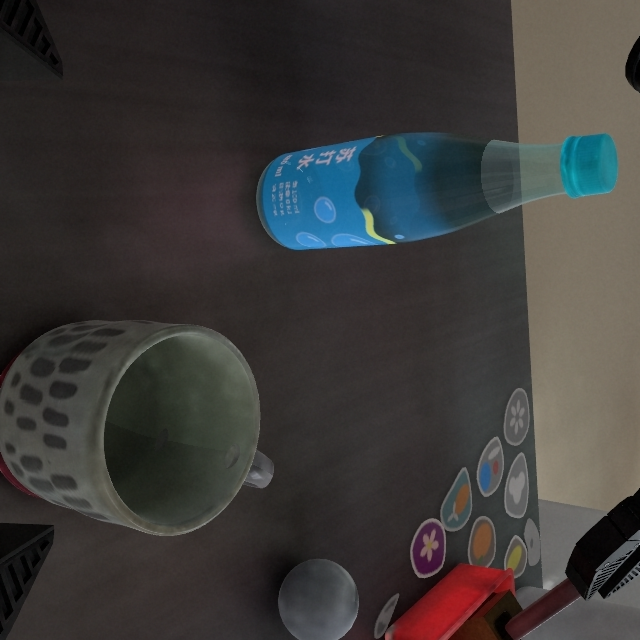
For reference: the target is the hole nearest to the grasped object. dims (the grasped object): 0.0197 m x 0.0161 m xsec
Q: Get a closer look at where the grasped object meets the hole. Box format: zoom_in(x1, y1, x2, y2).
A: zoom_in(470, 530, 580, 640)
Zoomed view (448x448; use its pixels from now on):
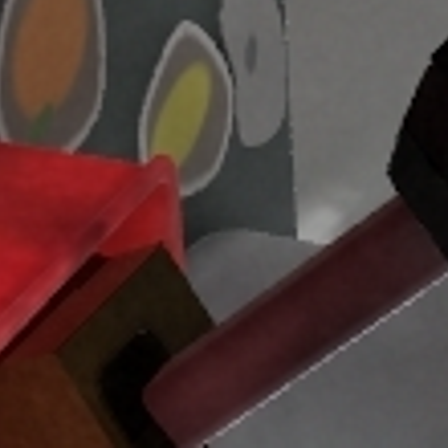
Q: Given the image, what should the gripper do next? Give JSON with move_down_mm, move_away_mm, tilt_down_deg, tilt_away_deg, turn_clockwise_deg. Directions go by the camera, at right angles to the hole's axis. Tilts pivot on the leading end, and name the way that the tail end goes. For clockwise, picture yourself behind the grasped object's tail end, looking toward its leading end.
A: {"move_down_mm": -4.7, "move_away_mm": -4.8, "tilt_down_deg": 15, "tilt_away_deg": -5, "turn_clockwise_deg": -1}
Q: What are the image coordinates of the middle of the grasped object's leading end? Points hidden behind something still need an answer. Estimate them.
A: [180, 406]
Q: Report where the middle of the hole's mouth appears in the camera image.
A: [146, 390]
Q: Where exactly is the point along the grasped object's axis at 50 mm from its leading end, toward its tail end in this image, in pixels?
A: [329, 299]
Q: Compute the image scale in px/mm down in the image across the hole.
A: 5.0
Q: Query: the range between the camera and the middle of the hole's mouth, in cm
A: 73.5 cm
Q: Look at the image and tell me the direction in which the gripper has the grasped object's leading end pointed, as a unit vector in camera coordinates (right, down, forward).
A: [-0.49, 0.68, 0.54]
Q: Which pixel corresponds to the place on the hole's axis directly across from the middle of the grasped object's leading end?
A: [158, 387]
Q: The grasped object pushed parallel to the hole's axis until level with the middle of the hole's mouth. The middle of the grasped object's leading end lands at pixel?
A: [168, 409]
